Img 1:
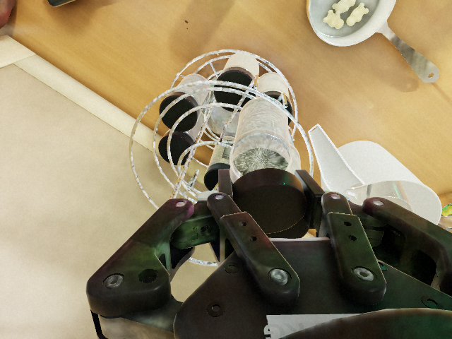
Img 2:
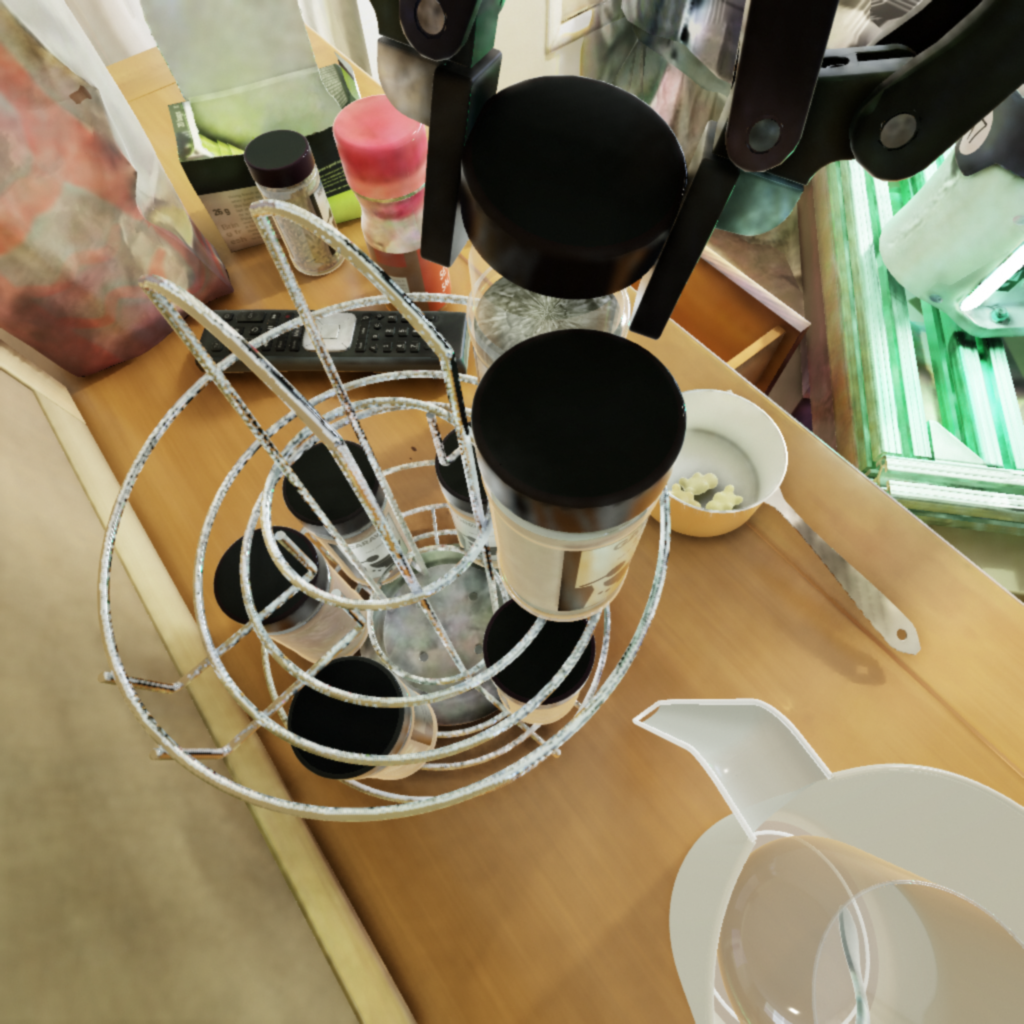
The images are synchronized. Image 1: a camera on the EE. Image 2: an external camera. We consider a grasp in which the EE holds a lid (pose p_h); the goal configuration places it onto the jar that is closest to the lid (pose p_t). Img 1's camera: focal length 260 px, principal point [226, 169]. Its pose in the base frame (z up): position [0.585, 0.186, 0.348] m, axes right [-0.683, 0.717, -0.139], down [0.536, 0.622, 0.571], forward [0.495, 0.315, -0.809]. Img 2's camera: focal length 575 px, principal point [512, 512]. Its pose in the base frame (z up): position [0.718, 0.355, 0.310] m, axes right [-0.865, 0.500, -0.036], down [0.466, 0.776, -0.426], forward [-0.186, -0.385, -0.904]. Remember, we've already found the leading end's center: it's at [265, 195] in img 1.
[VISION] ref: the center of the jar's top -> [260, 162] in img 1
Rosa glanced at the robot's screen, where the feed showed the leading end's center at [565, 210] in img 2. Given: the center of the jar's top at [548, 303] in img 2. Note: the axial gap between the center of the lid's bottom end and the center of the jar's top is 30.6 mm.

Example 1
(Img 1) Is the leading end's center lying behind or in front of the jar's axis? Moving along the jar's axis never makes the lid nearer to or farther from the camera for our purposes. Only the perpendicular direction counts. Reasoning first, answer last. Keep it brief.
Img 1: leading end at [265, 195], jar at [260, 162]
Img 2: leading end at [565, 210], jar at [548, 303]
Let g be the gap along the axis, d the offset away from img 1's camera, and s the offset to the right in img 1
s ≈ 3.9 mm
In img 1 it looks 19.8 mm out along the axis: 0.55 g + 0.84 d - 0.02 s = 19.8
In img 2 it looks 18.6 mm out along the axis: 0.71 g - 0.69 d - 0.13 s = 18.6
Solving: g = 30.5 mm, d = 3.7 mm
Answer: Behind
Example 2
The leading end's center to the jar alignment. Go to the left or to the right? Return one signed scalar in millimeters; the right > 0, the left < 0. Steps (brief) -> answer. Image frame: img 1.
Leading end at [265, 195], jar at [260, 162]
Gap along the axis ≈ 30.6 mm
Pushed straight on, it lands at [265, 167]
Its miss has a component of 5.6 px to the right
Scale that way ≈ 1.44 px/mm
Offset = 5.6 / 1.44 = 3.9 mm
Answer: -3.9
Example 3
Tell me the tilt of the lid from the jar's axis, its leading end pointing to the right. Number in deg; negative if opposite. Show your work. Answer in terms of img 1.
Leading end at [265, 195]
10 mm back along its center line: [267, 208]
If it were straight, that would be at [264, 206]
The difference has a component of 2.8 px to the right
At about 1.75 px/mm, that's 2.8 / 1.75 = 1.6 mm
Its back end leans asin(1.6 / 10) = 9° that way, so its leading end points to the left
Answer: -9
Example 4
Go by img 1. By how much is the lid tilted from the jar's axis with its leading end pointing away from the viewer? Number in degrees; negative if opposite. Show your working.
If it were straight, the lid would be seen about 40° from end-on
It's seen about 48° from end-on
Its back end leans 48 - 40 = 8° away from the viewer, so its leading end points toward the viewer
Answer: -8
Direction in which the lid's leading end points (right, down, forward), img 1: [-0.03, -0.66, 0.75]
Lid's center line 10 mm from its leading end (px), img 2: [574, 171]
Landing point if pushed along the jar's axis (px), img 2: [559, 315]
